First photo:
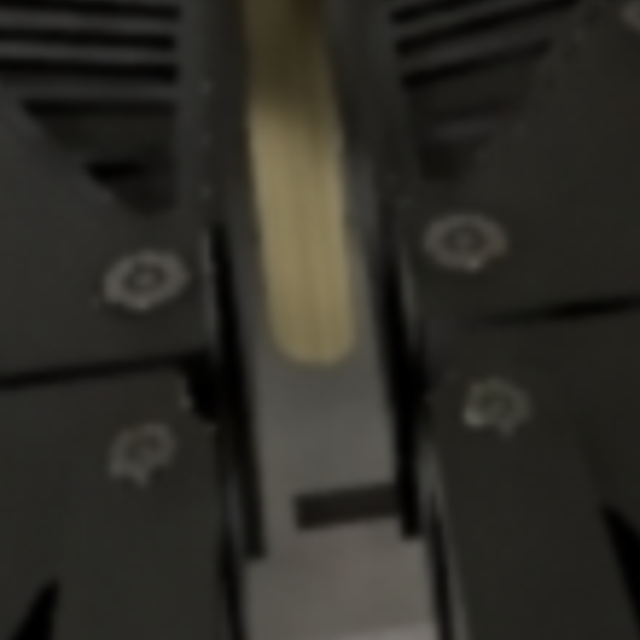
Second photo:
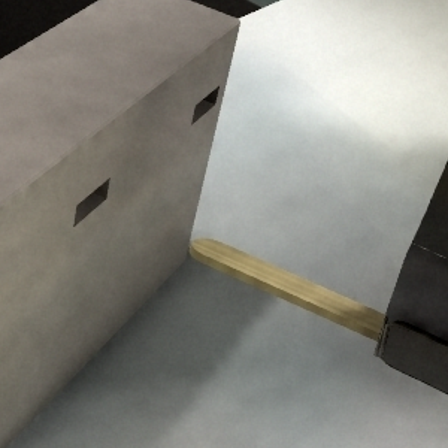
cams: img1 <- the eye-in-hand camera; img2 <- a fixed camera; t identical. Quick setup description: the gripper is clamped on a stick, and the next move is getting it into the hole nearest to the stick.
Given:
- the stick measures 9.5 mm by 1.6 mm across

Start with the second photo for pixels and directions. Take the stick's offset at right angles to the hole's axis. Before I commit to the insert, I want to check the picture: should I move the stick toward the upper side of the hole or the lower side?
Move it toward the lower side in the picture.
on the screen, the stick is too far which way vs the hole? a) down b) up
b
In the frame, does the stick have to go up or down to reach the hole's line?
It has to go down in the frame.
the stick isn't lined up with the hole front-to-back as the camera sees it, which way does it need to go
forward, toward the camera
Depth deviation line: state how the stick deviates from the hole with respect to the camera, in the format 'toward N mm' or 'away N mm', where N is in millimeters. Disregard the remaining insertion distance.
away 1 mm
